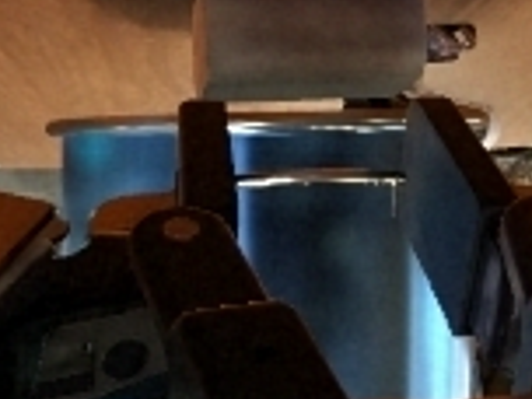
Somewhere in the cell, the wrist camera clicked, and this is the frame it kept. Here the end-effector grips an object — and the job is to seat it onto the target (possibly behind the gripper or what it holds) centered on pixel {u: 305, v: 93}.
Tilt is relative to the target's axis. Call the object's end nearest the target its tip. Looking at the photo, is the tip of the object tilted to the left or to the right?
To the right.

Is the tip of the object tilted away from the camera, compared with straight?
No

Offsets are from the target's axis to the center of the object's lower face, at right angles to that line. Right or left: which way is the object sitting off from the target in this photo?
left

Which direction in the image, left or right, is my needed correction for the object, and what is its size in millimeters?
Right, 8.7 mm

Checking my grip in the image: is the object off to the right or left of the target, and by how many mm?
Left, 8.7 mm
